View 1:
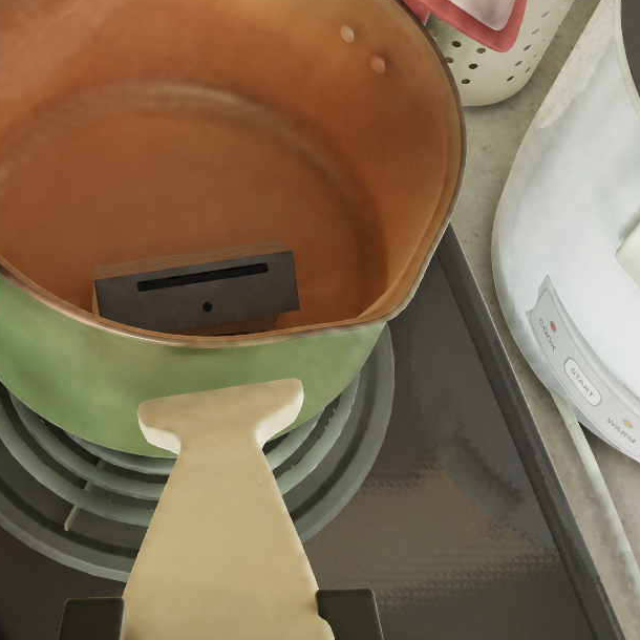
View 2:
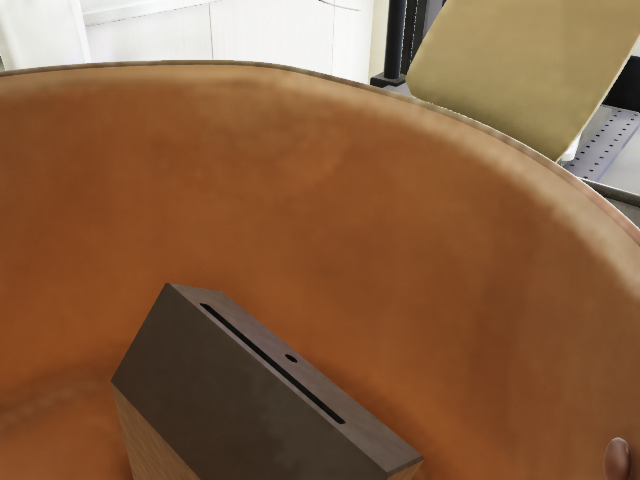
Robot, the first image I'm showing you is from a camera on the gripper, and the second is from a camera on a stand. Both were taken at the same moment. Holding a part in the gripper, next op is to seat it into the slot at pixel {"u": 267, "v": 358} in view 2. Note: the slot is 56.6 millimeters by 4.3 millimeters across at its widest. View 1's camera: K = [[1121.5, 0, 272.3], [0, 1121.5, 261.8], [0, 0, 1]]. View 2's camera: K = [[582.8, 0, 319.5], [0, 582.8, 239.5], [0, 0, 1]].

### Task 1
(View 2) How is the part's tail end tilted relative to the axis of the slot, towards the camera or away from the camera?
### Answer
Towards
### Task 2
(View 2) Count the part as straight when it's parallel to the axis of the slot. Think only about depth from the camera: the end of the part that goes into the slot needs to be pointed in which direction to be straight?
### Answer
Toward the camera
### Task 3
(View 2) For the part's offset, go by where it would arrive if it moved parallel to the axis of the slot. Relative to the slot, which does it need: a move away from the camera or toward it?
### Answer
toward
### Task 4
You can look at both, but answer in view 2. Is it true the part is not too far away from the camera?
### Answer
No
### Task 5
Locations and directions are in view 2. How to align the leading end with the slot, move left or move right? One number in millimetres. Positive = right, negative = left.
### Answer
-15.4
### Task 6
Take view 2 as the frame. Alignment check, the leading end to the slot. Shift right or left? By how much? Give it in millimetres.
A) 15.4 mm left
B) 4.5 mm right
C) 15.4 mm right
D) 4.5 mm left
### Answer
A
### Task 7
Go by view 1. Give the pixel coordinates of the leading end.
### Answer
[221, 391]
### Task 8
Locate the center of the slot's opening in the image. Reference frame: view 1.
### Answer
[203, 277]
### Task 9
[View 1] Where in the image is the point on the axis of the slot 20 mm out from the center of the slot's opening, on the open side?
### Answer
[207, 285]
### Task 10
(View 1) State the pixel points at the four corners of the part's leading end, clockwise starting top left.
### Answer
[155, 397], [286, 378], [287, 384], [156, 403]
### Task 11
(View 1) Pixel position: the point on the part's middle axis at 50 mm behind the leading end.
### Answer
[220, 410]
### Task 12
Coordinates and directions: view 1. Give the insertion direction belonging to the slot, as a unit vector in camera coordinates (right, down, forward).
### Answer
[-0.15, -0.16, 0.98]
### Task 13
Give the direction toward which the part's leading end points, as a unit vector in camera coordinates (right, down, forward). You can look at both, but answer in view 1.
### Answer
[-0.04, -0.01, 1.00]
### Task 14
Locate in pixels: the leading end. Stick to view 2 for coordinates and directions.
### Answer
[468, 128]
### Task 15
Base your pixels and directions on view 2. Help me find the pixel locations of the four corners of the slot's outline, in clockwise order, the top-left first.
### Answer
[198, 302], [207, 304], [347, 422], [339, 424]
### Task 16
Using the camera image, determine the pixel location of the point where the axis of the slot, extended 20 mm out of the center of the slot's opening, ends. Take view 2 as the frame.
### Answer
[303, 297]
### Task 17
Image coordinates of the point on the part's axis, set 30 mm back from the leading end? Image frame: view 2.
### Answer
[527, 34]
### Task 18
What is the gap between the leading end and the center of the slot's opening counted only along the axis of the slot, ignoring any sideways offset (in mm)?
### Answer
85.2 mm
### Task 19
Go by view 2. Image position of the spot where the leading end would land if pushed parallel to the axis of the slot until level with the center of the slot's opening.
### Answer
[323, 367]
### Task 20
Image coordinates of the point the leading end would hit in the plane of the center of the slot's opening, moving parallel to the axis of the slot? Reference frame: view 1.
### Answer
[200, 337]
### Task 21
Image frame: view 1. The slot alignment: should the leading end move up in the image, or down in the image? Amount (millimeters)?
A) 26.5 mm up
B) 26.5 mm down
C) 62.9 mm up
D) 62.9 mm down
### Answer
A
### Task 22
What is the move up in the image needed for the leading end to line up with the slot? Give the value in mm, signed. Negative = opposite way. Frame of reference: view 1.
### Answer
26.5
